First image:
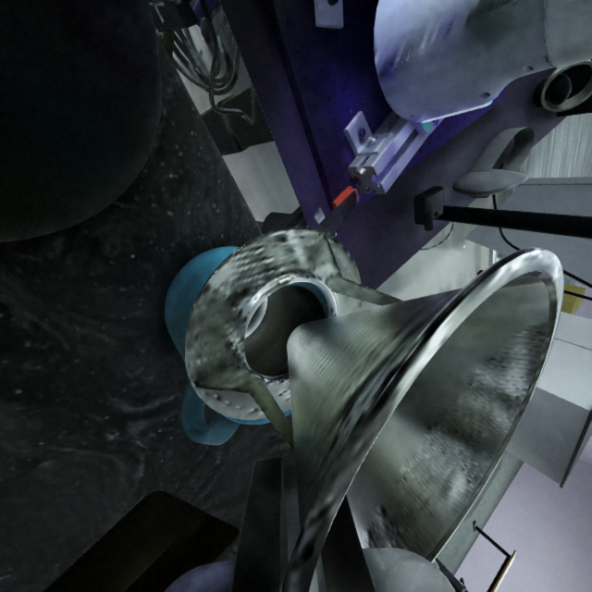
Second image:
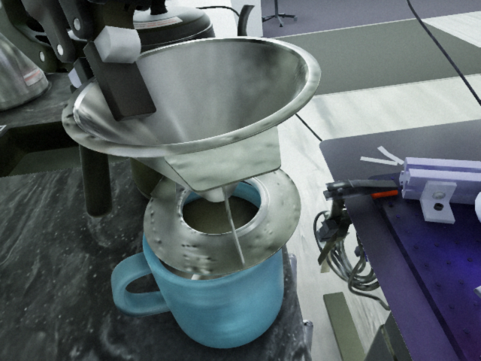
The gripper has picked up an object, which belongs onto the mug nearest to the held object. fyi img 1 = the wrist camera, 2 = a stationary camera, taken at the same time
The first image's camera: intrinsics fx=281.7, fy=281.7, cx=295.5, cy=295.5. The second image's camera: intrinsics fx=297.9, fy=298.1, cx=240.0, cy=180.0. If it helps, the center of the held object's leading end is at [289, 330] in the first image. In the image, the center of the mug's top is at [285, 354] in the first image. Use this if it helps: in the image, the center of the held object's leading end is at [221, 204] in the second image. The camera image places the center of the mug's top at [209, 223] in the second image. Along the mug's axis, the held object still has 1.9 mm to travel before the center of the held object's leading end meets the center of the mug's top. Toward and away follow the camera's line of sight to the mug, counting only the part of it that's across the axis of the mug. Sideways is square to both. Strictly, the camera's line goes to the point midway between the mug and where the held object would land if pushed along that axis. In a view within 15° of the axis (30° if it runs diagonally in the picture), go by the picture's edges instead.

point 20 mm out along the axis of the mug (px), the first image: [309, 374]
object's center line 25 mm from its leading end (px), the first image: [322, 354]
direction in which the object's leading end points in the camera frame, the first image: [-0.57, -0.32, 0.76]
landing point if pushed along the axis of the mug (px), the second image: [222, 206]

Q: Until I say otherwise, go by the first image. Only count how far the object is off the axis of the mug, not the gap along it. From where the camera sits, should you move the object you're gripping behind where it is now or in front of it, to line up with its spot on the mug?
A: Behind

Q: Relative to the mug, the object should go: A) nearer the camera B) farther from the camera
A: B
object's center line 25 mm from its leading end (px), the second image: [214, 174]
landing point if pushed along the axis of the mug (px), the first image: [287, 328]

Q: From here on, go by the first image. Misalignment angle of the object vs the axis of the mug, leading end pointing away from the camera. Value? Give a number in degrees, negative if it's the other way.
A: -1
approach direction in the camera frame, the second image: [0.11, 0.75, 0.65]

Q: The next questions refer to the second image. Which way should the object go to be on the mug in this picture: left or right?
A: left

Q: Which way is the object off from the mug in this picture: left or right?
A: right
